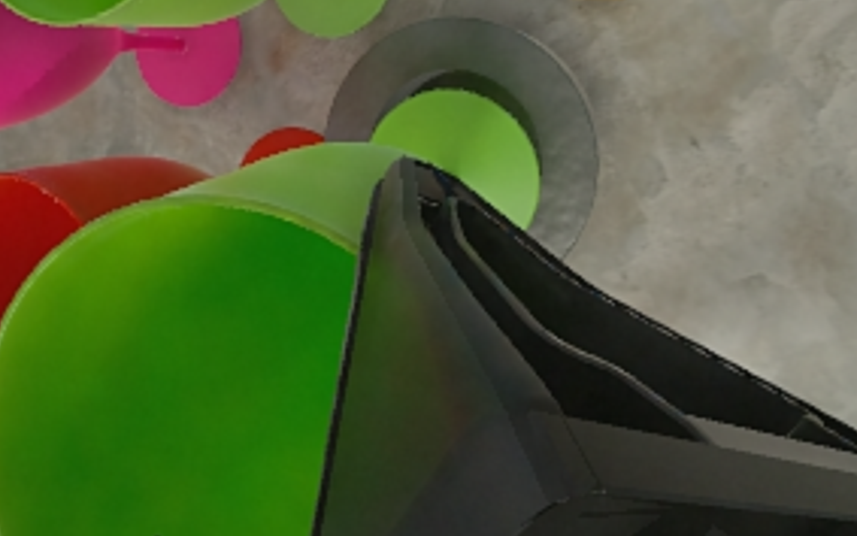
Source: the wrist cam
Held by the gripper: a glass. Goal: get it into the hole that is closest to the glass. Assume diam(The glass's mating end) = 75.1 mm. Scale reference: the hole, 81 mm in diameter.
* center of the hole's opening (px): (451, 158)
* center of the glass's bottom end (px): (449, 178)
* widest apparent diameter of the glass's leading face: 181 px
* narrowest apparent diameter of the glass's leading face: 170 px
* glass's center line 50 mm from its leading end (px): (420, 217)
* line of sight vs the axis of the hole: 18°

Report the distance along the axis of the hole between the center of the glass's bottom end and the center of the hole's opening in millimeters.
Can't tell exactly at this size: roughly 11 to 39 mm. A closer look would settle it.
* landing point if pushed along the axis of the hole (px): (460, 170)
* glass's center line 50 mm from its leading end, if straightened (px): (410, 206)

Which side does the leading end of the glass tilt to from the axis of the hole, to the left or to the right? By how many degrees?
left, 4°

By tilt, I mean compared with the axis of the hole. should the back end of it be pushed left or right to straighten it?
left

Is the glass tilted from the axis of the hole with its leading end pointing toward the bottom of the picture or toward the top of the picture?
up

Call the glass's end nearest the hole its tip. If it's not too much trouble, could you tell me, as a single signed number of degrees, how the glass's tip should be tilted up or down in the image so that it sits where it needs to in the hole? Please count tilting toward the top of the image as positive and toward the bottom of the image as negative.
-4°

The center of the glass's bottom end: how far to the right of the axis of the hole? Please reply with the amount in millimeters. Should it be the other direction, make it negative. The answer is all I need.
4.2

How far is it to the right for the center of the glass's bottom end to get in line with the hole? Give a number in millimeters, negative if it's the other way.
-4.2

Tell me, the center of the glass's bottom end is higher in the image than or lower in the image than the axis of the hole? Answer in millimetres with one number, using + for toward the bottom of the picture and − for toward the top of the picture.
5.0

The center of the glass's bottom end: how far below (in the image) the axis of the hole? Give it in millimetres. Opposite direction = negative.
5.0
